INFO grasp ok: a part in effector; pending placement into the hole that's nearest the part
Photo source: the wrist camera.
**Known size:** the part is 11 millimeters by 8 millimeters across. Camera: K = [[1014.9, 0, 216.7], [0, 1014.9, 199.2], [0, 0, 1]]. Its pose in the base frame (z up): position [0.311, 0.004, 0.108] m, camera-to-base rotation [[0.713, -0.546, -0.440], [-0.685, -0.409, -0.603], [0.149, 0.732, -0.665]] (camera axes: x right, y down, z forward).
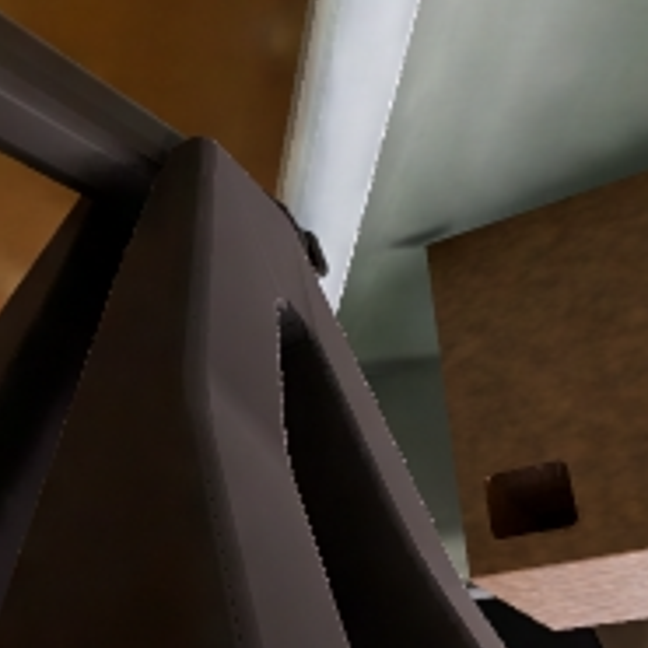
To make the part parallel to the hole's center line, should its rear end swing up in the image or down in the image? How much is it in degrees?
up, 13°
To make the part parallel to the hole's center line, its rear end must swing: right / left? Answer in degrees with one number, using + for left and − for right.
+3
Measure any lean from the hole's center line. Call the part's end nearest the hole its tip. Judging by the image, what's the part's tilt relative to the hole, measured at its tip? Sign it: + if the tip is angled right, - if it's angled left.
-3°
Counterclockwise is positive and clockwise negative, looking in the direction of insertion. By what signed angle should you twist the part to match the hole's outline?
-12°
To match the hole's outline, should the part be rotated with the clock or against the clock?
with
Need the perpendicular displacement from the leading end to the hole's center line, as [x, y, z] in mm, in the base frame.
[-0.3, 0.0, 4.5]
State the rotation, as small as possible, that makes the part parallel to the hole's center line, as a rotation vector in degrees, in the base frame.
[-13, 2, 1]
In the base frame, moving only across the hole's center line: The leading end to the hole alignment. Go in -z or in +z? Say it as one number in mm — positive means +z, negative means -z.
+4.5
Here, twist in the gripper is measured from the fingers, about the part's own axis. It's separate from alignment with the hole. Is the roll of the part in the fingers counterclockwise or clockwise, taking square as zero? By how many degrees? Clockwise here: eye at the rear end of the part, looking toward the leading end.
counterclockwise, 7°
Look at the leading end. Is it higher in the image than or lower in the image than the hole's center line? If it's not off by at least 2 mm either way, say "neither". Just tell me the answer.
higher
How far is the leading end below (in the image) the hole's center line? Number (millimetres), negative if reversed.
-4.5
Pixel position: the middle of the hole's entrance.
[529, 499]
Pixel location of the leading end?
[275, 266]
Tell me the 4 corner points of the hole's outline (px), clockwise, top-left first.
[482, 476], [566, 458], [579, 525], [492, 540]
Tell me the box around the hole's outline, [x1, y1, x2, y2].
[482, 458, 579, 540]
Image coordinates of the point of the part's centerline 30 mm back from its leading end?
[94, 165]
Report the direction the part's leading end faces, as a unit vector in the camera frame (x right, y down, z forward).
[0.51, 0.31, 0.80]
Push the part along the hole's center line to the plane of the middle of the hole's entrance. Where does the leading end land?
[520, 469]
